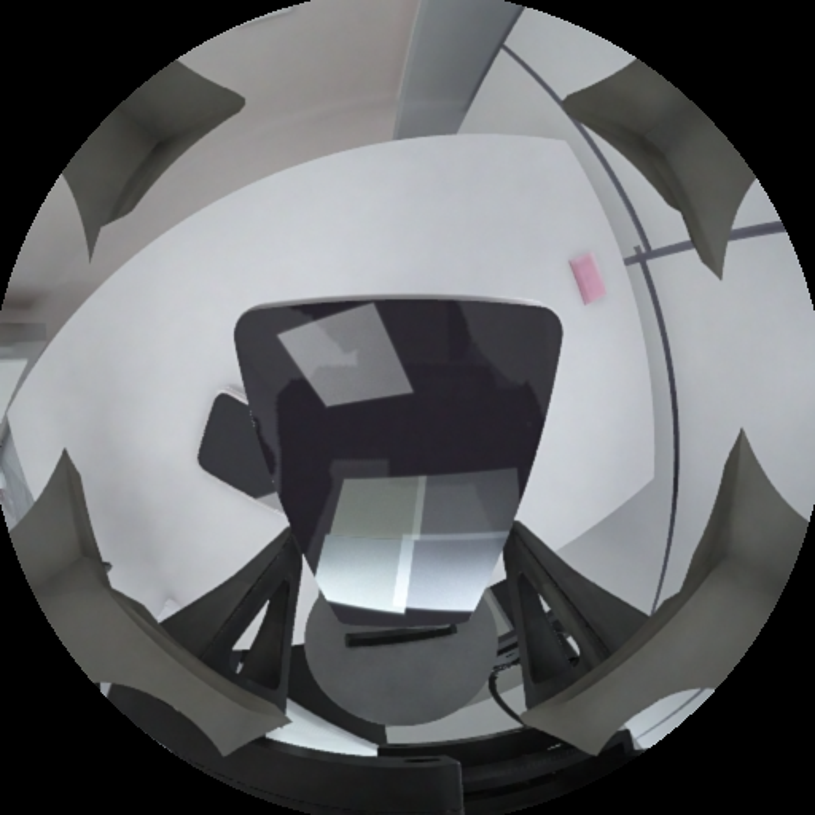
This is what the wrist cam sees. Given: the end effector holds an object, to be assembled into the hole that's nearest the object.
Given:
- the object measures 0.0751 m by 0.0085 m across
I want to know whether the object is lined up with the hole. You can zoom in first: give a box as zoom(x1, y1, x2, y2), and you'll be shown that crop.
zoom(140, 290, 640, 790)
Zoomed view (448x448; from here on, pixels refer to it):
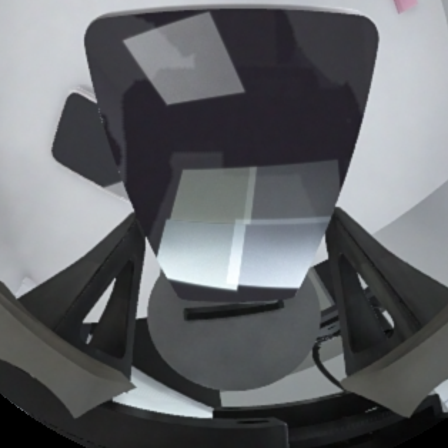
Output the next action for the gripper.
Tilt the object's back end 3.2° toward the bottom of the picture, pivoting on its leading end. Turn it 8.3° anticlockwise, as seen from its back end. Move the object 1 mm to the left and 1 mm toward the bottom of the picture. Then push it straight in.
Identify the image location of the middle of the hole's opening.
(234, 310)
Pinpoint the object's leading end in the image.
(236, 296)
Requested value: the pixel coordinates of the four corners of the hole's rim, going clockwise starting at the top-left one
(182, 307), (281, 295), (285, 307), (183, 320)
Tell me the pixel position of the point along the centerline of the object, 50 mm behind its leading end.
(235, 265)
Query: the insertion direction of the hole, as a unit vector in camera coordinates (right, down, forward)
[-0.02, 0.85, 0.52]
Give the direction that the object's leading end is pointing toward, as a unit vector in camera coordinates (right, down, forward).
[0.00, 0.88, 0.47]
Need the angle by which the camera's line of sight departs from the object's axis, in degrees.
19.4°
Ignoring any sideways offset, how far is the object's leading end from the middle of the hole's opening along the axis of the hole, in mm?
Hard to tell when looking along the axis: roughly 21 to 43 mm. A look from the side would help.
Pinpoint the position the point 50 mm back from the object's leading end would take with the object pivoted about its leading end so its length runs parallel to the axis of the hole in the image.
(238, 270)
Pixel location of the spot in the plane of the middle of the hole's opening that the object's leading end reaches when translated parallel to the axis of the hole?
(236, 308)
